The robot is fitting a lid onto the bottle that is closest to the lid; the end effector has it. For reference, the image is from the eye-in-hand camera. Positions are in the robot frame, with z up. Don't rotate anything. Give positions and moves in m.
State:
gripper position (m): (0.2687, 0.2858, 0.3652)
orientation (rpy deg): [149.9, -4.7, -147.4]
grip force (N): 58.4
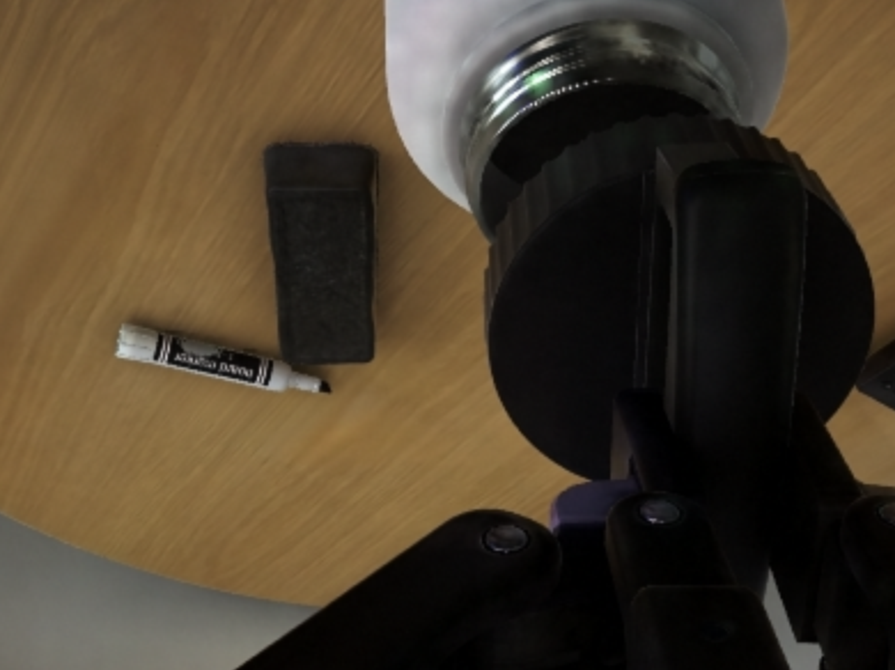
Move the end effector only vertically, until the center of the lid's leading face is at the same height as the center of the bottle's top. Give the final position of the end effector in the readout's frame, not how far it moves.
(0.2687, 0.2858, 0.3362)
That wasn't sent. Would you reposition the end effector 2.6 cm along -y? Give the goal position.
(0.2687, 0.2598, 0.3652)
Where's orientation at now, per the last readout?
[149.9, -4.7, -147.4]
